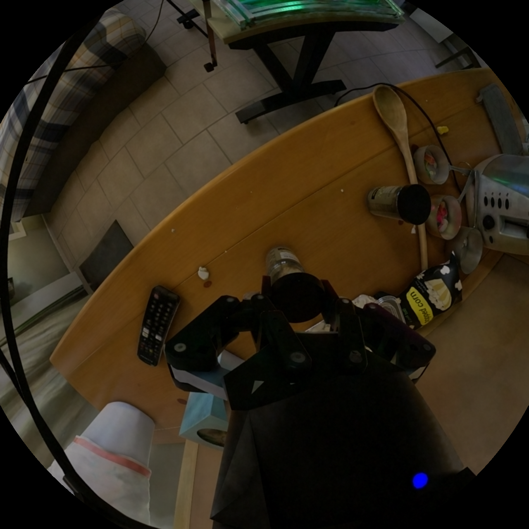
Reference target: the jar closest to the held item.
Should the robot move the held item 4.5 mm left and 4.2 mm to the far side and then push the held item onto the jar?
Not yet. Swing the held item's back end 7° right and 13° to the near side, pivoting on its leading end. Then make that move, and slide it straight on.

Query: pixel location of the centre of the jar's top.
[288, 285]

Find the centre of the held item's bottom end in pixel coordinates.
[296, 294]

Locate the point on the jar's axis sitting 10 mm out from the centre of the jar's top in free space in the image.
[289, 290]

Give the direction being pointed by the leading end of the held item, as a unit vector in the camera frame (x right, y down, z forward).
[0.03, -0.54, 0.84]

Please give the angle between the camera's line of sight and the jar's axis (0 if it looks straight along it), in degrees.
25°

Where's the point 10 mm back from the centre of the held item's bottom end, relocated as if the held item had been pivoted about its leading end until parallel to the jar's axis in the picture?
[298, 300]

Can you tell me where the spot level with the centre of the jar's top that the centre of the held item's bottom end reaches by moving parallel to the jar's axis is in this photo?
[291, 280]

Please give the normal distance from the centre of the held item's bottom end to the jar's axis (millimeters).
6.1 mm
